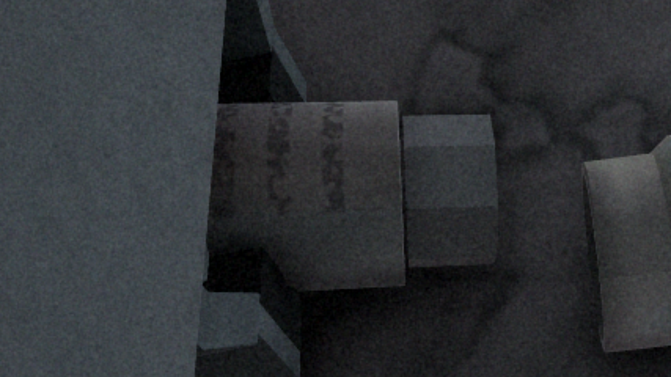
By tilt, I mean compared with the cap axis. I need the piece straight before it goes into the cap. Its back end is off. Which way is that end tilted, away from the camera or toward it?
Toward the camera.
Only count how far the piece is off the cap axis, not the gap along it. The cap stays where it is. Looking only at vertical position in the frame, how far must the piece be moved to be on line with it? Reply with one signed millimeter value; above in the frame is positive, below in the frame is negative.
-12.1 mm
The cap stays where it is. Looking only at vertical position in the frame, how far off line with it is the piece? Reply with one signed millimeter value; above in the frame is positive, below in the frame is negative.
+12.1 mm
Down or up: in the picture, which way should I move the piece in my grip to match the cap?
down
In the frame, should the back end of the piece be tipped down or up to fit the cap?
down
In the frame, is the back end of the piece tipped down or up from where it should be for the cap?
up
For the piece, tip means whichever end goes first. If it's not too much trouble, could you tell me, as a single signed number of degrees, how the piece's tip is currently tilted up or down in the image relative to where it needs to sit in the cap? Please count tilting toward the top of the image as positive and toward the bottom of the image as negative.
-4°
